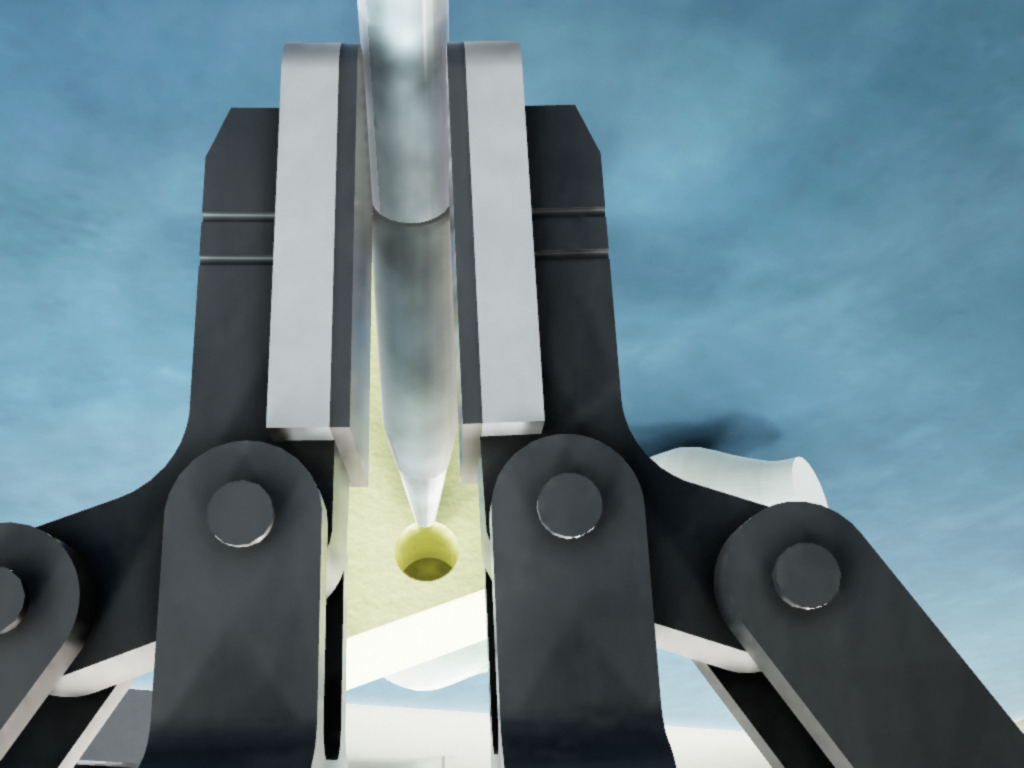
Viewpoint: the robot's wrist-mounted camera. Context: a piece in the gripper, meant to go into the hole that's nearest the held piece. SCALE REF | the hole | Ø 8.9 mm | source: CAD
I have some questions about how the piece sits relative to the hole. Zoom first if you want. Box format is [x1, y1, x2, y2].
[280, 320, 560, 600]
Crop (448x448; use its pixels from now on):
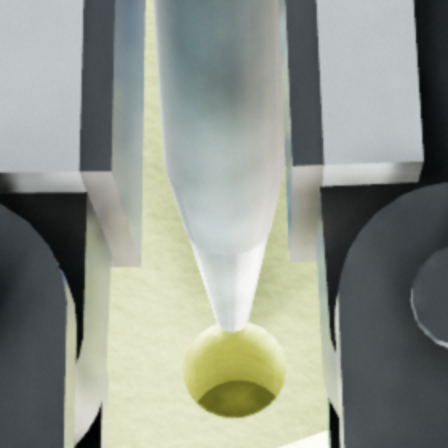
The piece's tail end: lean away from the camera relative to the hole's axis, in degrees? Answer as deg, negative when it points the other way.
15
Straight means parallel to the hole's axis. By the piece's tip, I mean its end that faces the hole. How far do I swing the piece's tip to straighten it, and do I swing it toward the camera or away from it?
15°, away from the camera
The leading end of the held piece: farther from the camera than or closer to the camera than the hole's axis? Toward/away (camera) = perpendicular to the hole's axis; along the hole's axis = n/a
farther
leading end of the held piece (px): [232, 319]
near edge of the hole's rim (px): [237, 418]
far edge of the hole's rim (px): [231, 320]
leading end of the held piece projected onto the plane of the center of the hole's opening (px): [232, 322]
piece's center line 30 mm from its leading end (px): [222, 74]
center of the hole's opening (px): [234, 368]
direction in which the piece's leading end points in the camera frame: [-0.03, 0.70, 0.72]
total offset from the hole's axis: 4.3 mm
